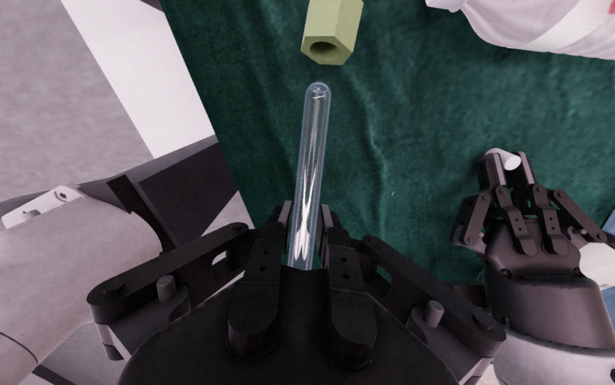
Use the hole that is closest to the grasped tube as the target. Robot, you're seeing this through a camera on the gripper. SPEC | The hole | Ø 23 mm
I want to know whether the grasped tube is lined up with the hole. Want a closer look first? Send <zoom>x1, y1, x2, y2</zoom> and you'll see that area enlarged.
<zoom>210, 0, 410, 200</zoom>
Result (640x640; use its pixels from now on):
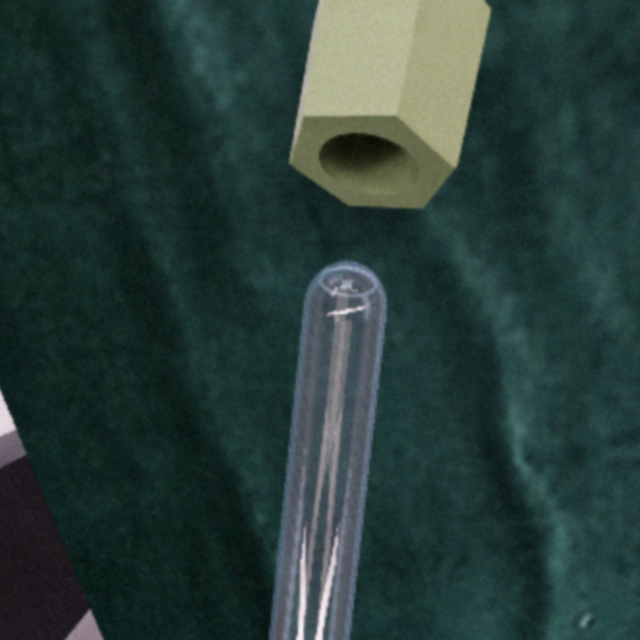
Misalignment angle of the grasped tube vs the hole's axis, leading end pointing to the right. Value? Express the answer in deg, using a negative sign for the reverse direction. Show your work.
Leading end at (349, 266)
50 mm back along its center line: (325, 487)
If it were straight, that would be at (306, 486)
The difference has a component of 18.6 px to the right
At about 4.23 px/mm, that's 18.6 / 4.23 = 4.4 mm
Its tail end leans asin(4.4 / 50) = 5° that way, so its leading end points to the left
So: -5
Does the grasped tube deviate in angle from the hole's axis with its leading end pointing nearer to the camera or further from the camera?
further
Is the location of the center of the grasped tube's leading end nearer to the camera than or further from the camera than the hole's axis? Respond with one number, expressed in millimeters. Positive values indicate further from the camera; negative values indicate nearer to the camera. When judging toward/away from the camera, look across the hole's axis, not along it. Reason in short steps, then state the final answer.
Leading end at (349, 266), hole at (369, 166)
Gap along the axis ≈ 21.8 mm
Pushed straight in, it lands at (370, 162)
Its miss has a component of 4.4 px nearer to the camera
Scale that way ≈ 2.56 px/mm
Offset = 4.4 / 2.56 = 1.7 mm
So: -1.7
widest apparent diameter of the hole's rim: 103 px
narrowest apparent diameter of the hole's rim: 58 px
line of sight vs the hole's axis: 63 degrees
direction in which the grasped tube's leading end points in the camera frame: [0.11, -0.99, -0.06]
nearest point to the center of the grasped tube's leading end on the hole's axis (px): (349, 269)
